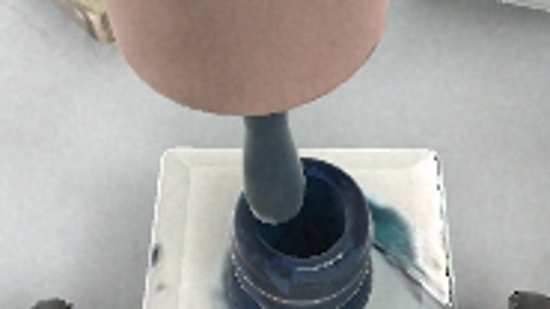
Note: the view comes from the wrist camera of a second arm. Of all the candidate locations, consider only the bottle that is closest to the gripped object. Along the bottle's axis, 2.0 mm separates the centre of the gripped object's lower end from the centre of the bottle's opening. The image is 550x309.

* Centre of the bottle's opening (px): [301, 211]
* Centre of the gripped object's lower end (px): [276, 204]
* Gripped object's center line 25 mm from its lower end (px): [250, 3]
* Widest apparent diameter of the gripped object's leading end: 54 px
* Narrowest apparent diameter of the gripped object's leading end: 49 px
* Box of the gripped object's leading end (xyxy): [249, 180, 303, 229]
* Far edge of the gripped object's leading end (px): [276, 180]
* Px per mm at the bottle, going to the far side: 11.0
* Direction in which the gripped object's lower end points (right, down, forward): [0.02, 0.61, 0.79]
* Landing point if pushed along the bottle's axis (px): [276, 215]

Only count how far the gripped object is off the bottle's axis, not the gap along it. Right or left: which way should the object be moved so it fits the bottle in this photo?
right

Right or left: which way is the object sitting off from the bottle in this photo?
left

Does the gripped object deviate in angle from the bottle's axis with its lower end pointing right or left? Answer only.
Right

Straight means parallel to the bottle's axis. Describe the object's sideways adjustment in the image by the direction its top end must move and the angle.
Right, 2°

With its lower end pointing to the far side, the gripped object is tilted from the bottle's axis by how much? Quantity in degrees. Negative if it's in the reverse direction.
0

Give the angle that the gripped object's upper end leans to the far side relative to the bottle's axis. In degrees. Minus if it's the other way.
0
